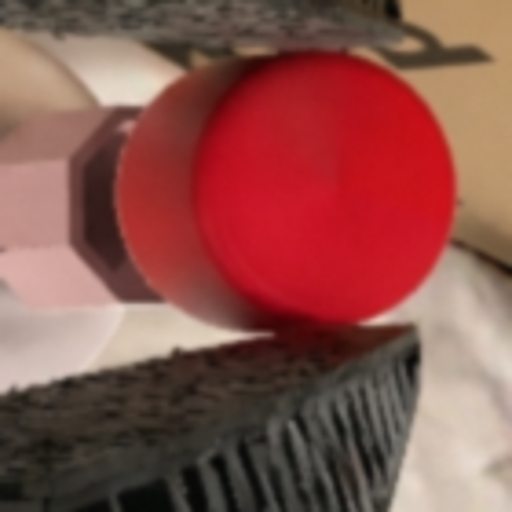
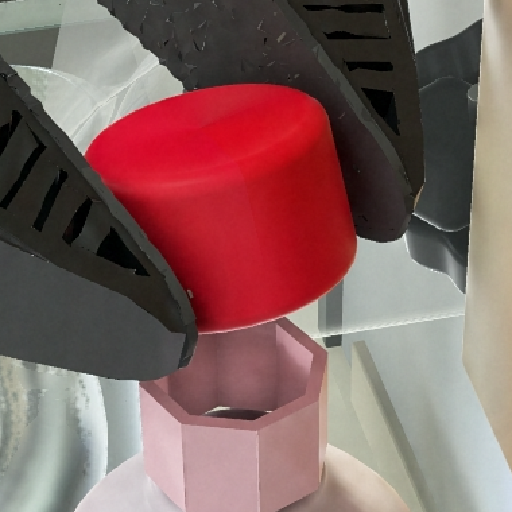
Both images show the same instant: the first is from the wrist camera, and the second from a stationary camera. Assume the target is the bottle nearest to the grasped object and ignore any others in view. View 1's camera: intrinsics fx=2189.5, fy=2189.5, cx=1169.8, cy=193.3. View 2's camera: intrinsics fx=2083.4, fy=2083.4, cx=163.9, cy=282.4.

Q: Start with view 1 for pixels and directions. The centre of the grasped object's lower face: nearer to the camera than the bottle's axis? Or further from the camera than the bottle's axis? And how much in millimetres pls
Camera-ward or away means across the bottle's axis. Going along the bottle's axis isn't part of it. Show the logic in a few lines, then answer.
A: View 1: leading end at [249, 195], bottle at [156, 203]
View 2: leading end at [234, 278], bottle at [235, 367]
Let g be the gap along the axis, d the offset away from view 1's camera, and s the offset downward in view 1
s ≈ -0.1 mm
In view 1 it looks 7.4 mm out along the axis: 0.64 g + 0.77 d = 7.4
In view 2 it looks 8.4 mm out along the axis: 0.76 g - 0.5 d - 0.42 s = 8.4
Solving: g = 11.2 mm, d = 0.3 mm
Answer: 0.3 mm further
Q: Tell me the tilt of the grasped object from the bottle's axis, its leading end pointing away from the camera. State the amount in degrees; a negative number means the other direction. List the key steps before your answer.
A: Leading end at [249, 195]
10 mm back along its center line: [305, 190]
If it were straight, that would be at [333, 189]
The difference has a component of 24.8 px nearer to the camera
At about 9.21 px/mm, that's 24.8 / 9.21 = 2.7 mm
Its back end leans asin(2.7 / 10) = 16° that way, so its leading end points further from the camera
Answer: 16
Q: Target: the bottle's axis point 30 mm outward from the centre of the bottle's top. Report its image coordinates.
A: [409, 184]
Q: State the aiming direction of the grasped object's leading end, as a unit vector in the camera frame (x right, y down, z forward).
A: [-0.75, 0.04, 0.66]
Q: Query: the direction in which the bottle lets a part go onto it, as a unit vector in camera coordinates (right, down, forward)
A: [-0.90, 0.06, 0.43]
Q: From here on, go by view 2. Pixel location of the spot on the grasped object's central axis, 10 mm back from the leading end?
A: [213, 183]
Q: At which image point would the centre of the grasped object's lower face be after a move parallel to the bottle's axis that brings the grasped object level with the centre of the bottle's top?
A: [238, 368]
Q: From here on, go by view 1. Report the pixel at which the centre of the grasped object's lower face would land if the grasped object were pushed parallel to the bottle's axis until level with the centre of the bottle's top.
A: [159, 202]
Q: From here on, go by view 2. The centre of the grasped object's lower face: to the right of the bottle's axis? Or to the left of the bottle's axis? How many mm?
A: 0.3 mm right
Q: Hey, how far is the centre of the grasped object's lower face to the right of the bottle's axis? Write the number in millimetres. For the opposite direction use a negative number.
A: 0.3
